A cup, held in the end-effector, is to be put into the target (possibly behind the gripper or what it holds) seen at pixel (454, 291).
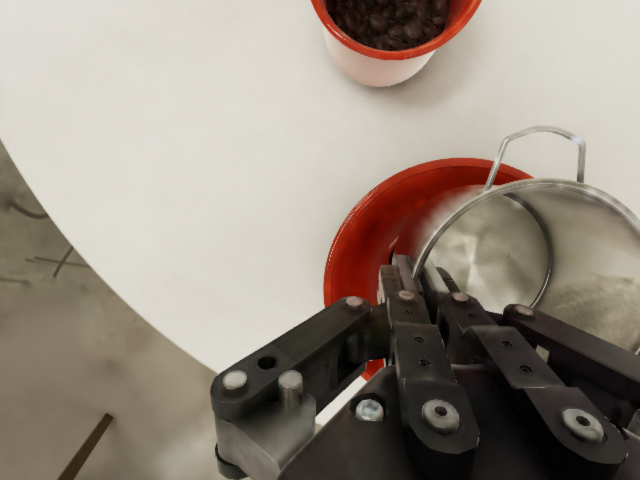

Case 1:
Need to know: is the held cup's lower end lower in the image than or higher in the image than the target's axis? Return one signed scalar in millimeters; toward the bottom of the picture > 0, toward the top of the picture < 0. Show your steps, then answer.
Leading end at [470, 264], target at [454, 291]
Gap along the axis ≈ 14.4 mm
Pushed straight in, it lands at [462, 259]
Its miss has a component of 32.4 px toward the top of the picture
Scale that way ≈ 1.6 px/mm
Offset = 32.4 / 1.6 = 20.2 mm
Answer: -20.2
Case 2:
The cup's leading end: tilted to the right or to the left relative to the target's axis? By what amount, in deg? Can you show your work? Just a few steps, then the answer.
Leading end at [470, 264]
50 mm back along its center line: [513, 291]
If it were straight, that would be at [511, 289]
The difference has a component of 2.2 px to the right
At about 2.4 px/mm, that's 2.2 / 2.4 = 0.9 mm
Its rear end leans asin(0.9 / 50) = 1° that way, so its leading end points to the left
Answer: left, 1°
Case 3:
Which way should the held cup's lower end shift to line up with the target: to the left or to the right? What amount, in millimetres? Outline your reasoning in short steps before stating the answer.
Leading end at [470, 264], target at [454, 291]
Gap along the axis ≈ 14.4 mm
Pushed straight in, it lands at [462, 259]
Its miss has a component of 6.2 px to the right
Scale that way ≈ 1.68 px/mm
Offset = 6.2 / 1.68 = 3.7 mm
Answer: left, 3.7 mm
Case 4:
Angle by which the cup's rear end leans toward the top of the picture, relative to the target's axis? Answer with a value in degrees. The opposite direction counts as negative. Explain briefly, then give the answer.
Leading end at [470, 264]
50 mm back along its center line: [513, 291]
If it were straight, that would be at [511, 289]
The difference has a component of 2.1 px toward the bottom of the picture
At about 2.26 px/mm, that's 2.1 / 2.26 = 0.9 mm
Its rear end leans asin(0.9 / 50) = 1° that way, so its leading end points toward the top of the picture
Answer: -1
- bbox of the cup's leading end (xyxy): [392, 185, 551, 338]
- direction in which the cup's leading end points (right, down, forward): [0.05, -0.16, 0.99]
